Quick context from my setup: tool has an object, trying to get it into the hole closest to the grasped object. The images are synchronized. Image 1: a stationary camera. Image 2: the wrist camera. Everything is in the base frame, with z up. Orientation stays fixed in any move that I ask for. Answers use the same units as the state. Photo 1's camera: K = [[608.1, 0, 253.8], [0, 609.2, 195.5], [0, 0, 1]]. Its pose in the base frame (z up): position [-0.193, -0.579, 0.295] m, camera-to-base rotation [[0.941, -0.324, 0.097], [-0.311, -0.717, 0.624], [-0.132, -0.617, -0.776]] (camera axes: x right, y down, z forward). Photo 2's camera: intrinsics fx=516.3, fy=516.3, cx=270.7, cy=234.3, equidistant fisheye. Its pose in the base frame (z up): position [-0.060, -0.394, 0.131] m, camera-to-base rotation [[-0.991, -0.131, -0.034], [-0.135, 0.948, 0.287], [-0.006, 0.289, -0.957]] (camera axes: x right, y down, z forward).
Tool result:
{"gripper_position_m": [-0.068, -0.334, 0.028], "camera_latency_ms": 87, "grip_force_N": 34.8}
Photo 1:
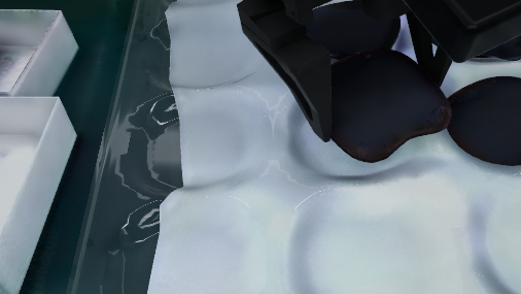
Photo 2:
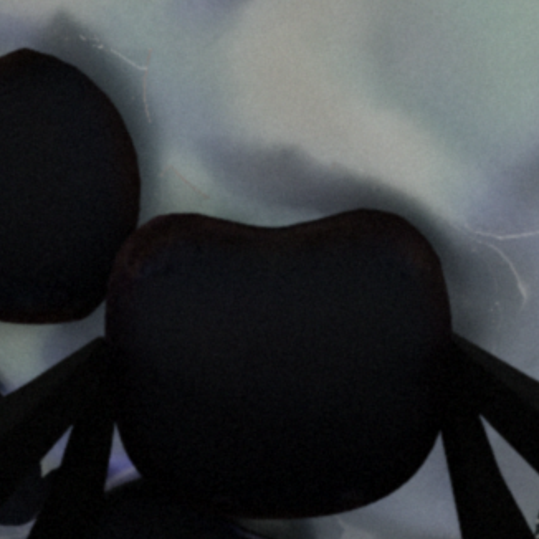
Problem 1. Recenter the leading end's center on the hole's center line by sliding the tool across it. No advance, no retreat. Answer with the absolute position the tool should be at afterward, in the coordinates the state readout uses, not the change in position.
[-0.085, -0.324, 0.028]

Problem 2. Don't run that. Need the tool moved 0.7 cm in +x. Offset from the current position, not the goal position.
[0.007, 0.000, 0.000]

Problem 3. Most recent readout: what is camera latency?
87 ms
